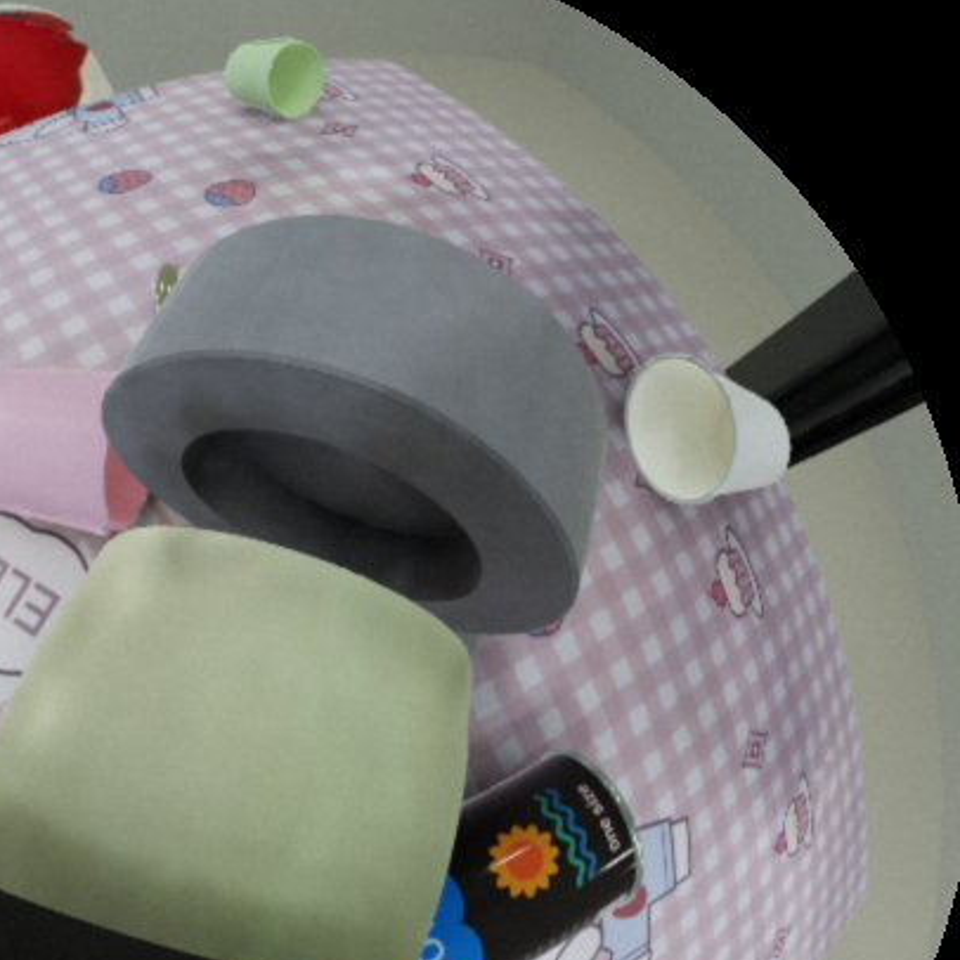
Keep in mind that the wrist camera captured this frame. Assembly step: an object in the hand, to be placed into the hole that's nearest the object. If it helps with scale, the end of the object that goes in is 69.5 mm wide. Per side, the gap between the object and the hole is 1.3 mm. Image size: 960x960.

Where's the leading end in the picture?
[289, 604]
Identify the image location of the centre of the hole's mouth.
[327, 527]
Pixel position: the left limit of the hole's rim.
[182, 469]
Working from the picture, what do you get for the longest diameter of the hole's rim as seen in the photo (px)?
323 px
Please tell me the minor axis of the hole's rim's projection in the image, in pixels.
122 px
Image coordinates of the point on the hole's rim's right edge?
[468, 594]
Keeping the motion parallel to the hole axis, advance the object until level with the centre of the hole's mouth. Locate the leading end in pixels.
[347, 470]
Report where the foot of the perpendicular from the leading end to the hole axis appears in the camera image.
[282, 633]
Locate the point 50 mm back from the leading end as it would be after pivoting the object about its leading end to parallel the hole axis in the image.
[164, 882]
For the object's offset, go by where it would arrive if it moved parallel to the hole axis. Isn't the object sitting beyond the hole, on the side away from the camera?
No
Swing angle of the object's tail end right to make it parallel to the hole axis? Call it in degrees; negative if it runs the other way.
-5
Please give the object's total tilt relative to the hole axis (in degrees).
5 degrees
